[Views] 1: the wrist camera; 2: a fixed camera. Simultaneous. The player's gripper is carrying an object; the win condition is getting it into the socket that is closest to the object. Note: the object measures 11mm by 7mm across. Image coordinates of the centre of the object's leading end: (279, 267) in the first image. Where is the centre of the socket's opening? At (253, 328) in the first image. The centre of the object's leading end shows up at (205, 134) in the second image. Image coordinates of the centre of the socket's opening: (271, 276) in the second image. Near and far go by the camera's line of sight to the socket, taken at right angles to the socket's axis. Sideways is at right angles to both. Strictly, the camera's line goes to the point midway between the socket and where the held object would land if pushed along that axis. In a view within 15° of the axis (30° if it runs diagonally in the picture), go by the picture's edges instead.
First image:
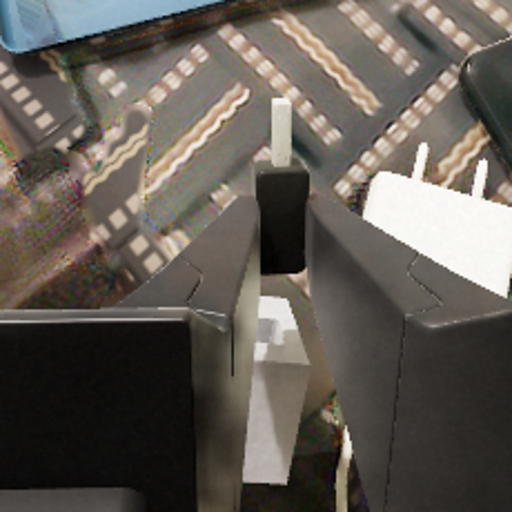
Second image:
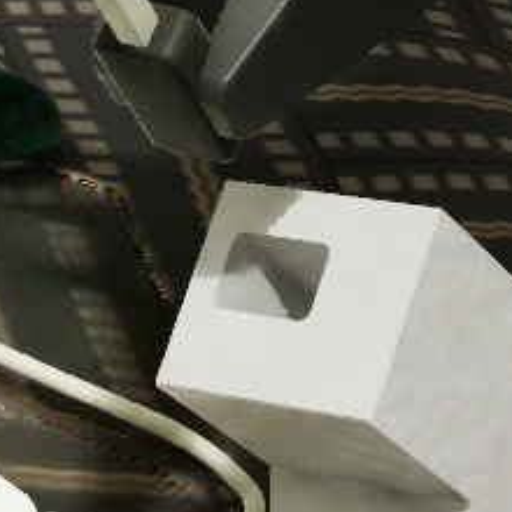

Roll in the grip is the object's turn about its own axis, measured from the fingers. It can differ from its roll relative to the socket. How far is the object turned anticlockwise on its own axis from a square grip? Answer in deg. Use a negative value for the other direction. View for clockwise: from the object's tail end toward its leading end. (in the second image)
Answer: 4.3

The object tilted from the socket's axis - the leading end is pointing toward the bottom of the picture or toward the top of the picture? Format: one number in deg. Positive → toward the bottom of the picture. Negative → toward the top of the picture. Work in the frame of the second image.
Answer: 10.3

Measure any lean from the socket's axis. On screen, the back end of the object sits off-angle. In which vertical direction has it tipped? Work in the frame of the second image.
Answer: Up

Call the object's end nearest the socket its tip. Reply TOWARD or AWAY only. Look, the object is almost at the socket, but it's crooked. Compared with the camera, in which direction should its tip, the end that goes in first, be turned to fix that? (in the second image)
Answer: TOWARD
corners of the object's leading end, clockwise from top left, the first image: (252, 259), (300, 256), (307, 275), (255, 278)
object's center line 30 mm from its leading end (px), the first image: (281, 135)
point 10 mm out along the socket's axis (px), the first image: (260, 290)
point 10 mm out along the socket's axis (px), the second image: (231, 243)
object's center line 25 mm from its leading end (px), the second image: (137, 21)
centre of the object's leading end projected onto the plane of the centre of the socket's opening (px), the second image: (288, 206)
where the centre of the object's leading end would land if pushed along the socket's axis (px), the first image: (262, 353)

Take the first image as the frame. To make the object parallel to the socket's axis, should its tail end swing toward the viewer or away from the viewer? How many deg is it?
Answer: away, 8.8 degrees

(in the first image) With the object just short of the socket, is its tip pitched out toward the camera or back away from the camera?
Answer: Back away from the camera
